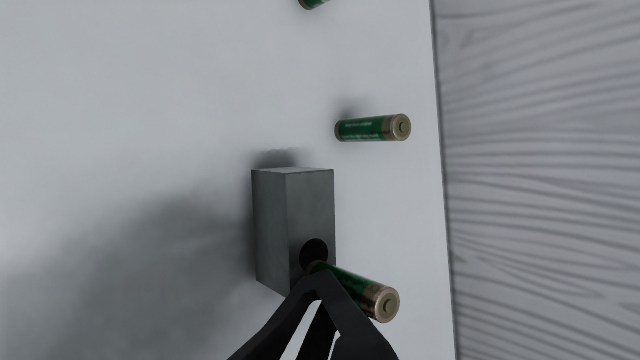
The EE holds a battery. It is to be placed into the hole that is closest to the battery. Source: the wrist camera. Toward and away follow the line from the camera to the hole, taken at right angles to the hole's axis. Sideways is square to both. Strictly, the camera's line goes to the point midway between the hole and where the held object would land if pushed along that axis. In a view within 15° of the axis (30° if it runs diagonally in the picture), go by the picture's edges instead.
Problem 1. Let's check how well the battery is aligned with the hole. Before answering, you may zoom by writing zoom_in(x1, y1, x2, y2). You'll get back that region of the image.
zoom_in(280, 190, 410, 320)
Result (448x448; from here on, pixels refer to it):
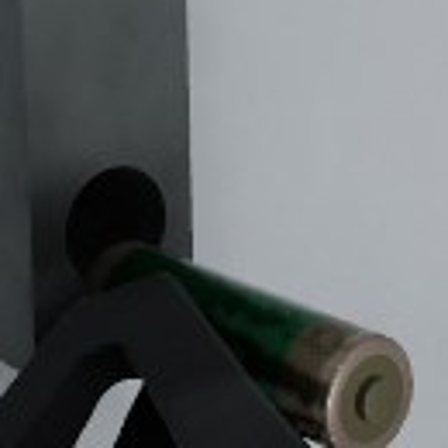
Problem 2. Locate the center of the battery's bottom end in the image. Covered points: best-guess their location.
(121, 288)
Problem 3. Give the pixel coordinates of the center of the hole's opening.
(116, 226)
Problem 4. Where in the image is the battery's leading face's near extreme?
(84, 273)
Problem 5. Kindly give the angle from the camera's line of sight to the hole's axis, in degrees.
37 deg
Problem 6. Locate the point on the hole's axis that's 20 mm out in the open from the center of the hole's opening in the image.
(204, 260)
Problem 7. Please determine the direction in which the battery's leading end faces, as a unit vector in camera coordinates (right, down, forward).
[-0.58, -0.06, 0.81]
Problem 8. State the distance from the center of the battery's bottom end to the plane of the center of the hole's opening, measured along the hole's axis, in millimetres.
1 mm
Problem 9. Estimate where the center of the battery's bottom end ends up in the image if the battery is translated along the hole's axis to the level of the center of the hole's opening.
(117, 286)
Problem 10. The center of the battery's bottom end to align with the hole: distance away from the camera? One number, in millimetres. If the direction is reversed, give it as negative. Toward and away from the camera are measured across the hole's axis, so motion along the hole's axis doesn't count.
-4
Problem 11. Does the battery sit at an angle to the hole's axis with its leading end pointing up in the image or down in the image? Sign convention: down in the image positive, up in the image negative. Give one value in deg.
0
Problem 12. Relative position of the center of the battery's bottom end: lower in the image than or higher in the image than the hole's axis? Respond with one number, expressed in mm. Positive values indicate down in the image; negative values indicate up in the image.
8
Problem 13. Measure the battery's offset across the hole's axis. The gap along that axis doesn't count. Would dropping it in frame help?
No
